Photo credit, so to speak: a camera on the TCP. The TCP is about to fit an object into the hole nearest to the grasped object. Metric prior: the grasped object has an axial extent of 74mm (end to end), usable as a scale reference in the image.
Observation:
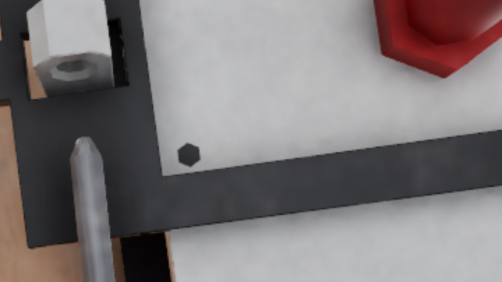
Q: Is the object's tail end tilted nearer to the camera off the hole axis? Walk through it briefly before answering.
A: If it were straight, the object would be seen about 75° from end-on
It's seen about 72° from end-on
Its tail end leans 75 - 72 = 3° nearer to the camera, so its leading end points further from the camera
Answer: yes
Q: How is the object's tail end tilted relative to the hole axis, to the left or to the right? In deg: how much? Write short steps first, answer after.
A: Leading end at (84, 138)
20 mm back along its center line: (94, 240)
If it were straight, that would be at (97, 241)
The difference has a component of 2.7 px to the left
At about 5.23 px/mm, that's 2.7 / 5.23 = 0.5 mm
Its tail end leans asin(0.5 / 20) = 1° that way, so its leading end points to the right
Answer: left, 1 degree
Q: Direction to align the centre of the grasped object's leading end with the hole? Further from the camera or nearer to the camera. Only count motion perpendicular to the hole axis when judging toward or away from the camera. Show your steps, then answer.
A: Leading end at (84, 138), hole at (74, 70)
Gap along the axis ≈ 16.7 mm
Pushed straight in, it lands at (73, 53)
Its miss has a component of 16.9 px nearer to the camera
Scale that way ≈ 2.06 px/mm
Offset = 16.9 / 2.06 = 8.2 mm
Answer: further
